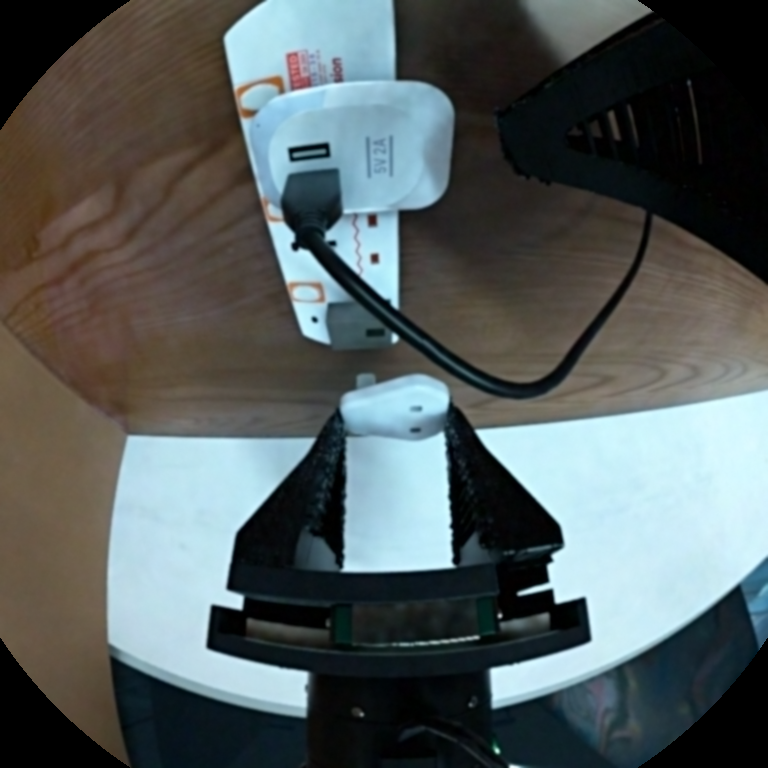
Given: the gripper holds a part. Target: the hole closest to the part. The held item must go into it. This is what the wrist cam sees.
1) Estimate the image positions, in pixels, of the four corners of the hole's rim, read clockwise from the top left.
[365, 329], [384, 328], [385, 336], [366, 337]
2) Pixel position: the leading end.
[366, 375]
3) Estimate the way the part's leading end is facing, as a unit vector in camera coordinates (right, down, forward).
[0.00, -0.82, 0.58]
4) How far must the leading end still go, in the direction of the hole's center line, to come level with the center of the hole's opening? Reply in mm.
33.8 mm
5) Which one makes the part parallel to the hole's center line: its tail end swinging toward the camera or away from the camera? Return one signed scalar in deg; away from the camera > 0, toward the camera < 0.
3
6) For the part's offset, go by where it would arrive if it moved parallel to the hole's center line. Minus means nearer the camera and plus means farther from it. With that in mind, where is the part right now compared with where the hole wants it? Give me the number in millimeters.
-7.7 mm
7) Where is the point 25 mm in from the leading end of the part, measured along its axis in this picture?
[364, 421]
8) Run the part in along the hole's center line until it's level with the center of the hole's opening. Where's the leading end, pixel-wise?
[366, 323]
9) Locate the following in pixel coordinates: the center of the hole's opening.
[375, 332]
